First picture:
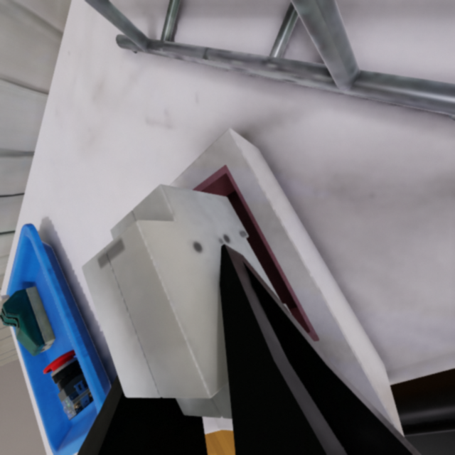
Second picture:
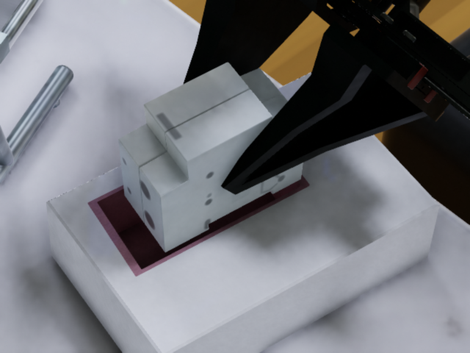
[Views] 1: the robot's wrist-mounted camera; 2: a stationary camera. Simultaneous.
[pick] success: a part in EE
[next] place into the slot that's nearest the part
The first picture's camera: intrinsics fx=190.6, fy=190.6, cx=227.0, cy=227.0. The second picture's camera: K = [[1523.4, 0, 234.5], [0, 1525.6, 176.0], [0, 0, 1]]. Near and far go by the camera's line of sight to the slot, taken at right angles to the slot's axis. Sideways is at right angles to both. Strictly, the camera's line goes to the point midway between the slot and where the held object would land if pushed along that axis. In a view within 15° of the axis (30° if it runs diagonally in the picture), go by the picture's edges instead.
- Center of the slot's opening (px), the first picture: (231, 260)
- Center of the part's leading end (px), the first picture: (234, 273)
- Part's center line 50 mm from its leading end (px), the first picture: (139, 335)
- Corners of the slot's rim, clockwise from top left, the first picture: (175, 209), (224, 168), (310, 331), (238, 347)
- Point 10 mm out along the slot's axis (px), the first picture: (220, 265)
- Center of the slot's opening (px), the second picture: (199, 194)
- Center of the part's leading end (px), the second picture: (213, 188)
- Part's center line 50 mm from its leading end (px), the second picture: (218, 105)
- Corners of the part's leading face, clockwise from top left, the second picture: (119, 198), (258, 127), (305, 178), (164, 253)
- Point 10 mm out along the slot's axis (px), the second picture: (200, 178)
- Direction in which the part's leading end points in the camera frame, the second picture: [-0.05, 0.63, 0.77]
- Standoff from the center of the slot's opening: 1 mm
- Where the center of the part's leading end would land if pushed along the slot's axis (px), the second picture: (213, 189)
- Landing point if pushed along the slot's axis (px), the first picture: (235, 272)
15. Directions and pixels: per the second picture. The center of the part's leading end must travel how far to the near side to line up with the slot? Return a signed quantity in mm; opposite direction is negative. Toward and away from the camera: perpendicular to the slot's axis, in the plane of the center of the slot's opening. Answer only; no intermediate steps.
2
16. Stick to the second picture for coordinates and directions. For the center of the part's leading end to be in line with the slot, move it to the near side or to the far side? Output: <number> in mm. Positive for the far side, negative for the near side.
-2
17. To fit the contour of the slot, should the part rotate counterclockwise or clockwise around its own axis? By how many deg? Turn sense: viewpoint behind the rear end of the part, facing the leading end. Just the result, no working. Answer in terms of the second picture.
Clockwise, 1 deg
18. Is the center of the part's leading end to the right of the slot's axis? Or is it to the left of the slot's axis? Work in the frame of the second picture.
Right
